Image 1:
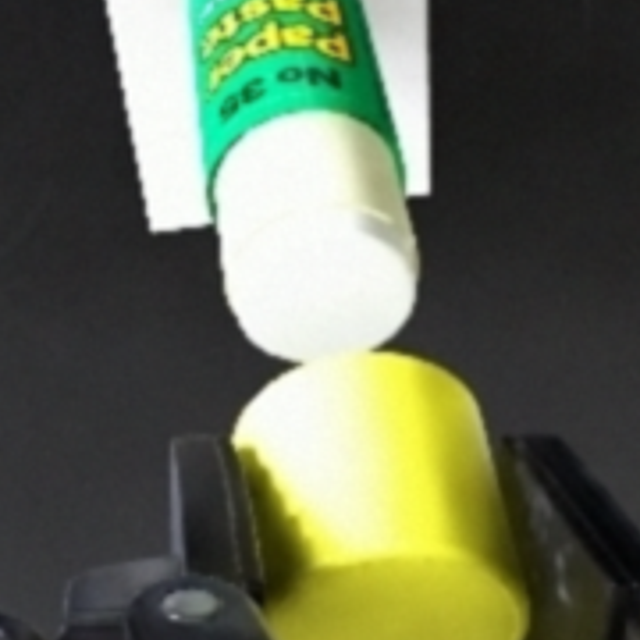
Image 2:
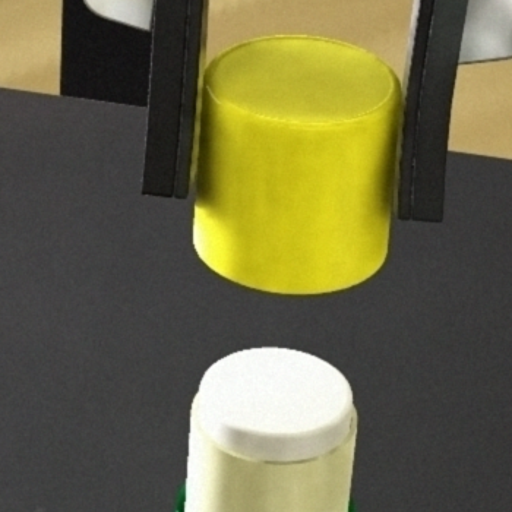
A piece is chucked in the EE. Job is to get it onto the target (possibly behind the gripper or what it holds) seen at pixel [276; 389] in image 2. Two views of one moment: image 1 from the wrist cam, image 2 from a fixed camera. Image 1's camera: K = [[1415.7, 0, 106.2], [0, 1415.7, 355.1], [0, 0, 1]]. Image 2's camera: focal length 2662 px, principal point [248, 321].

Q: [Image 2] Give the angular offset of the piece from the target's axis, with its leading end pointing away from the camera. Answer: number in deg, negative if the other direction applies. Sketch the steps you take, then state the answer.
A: If it were straight, the piece would be seen about 57° from end-on
It's seen about 59° from end-on
Its back end leans 59 - 57 = 2° further from the camera, so its leading end points nearer to the camera
Answer: -2
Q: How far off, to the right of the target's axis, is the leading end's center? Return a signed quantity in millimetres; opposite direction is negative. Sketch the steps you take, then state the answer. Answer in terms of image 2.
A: Leading end at [290, 242], target at [276, 389]
Gap along the axis ≈ 27.0 mm
Pushed straight on, it lands at [278, 383]
Its miss has a component of 0.8 px to the right
Scale that way ≈ 6.19 px/mm
Offset = 0.8 / 6.19 = 0.1 mm
Answer: 0.1
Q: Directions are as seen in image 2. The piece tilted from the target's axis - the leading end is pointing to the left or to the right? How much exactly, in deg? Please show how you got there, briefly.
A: Leading end at [290, 242]
20 mm back along its center line: [298, 130]
If it were straight, that would be at [299, 132]
The difference has a component of 1.0 px to the left
At about 6.58 px/mm, that's 1.0 / 6.58 = 0.2 mm
Its back end leans asin(0.2 / 20) = 1° that way, so its leading end points to the right
Answer: 1° right
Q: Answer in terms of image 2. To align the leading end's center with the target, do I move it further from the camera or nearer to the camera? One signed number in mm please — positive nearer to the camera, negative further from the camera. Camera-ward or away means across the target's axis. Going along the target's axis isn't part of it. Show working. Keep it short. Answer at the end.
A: Image 2: leading end at [290, 242], target at [276, 389]
Image 1: leading end at [355, 441], target at [326, 302]
Let g be the gap along the axis, d the offset away from image 2's camera, and s the offset to the right in image 2
s ≈ 0.1 mm
In image 2 it looks 22.9 mm out along the axis: 0.81 g + 0.58 d = 22.9
In image 1 it looks 17.4 mm out along the axis: 0.69 g - 0.71 d + 0.16 s = 17.4
Solving: g = 27.0 mm, d = 1.8 mm
Answer: 1.8
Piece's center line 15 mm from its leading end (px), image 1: [372, 536]
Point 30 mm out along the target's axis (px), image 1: [356, 468]
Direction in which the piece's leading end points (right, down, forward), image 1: [0.00, -0.69, 0.73]
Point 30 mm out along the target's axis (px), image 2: [290, 232]
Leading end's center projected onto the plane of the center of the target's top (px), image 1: [328, 293]
